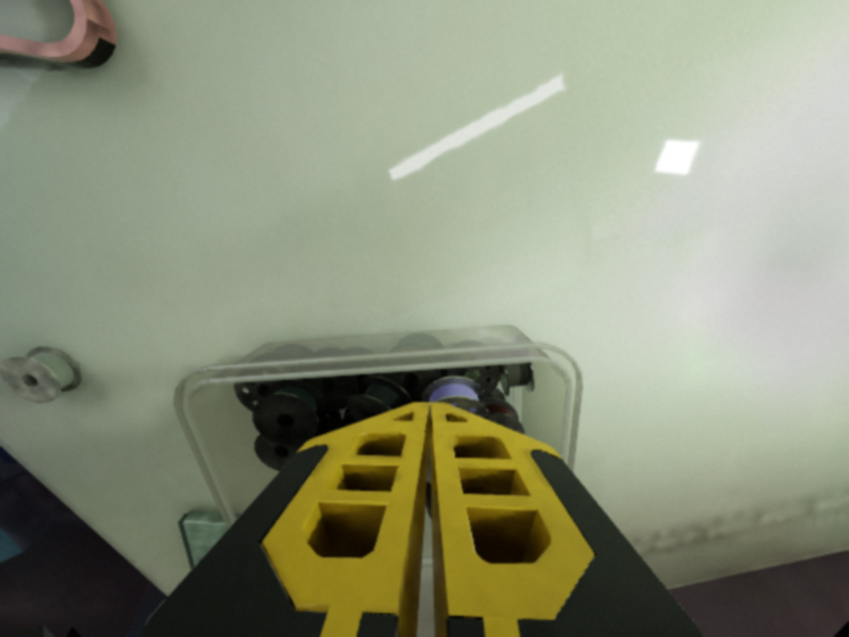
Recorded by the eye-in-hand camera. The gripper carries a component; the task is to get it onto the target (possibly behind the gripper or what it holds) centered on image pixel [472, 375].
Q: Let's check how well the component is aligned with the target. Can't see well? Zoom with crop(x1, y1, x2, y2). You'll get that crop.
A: crop(350, 260, 520, 430)
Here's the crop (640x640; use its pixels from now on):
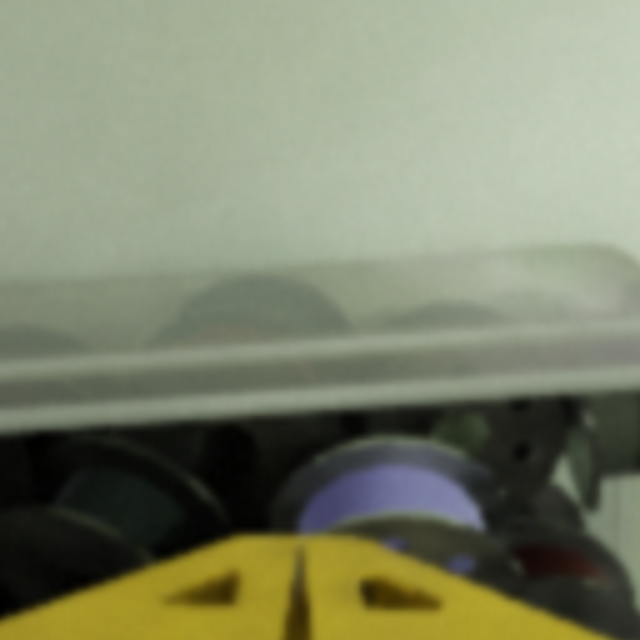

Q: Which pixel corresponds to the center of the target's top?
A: (459, 435)

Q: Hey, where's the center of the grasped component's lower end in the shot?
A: (388, 526)

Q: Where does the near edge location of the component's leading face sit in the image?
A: (369, 438)

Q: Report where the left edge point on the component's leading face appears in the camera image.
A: (271, 542)

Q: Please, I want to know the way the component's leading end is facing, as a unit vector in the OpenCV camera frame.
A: [0.00, -0.53, 0.85]

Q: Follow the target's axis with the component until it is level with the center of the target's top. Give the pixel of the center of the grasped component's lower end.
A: (378, 443)

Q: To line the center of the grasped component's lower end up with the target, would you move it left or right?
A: right

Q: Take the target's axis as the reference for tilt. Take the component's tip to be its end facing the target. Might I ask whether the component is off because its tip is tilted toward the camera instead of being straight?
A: Yes

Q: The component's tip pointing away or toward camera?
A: toward
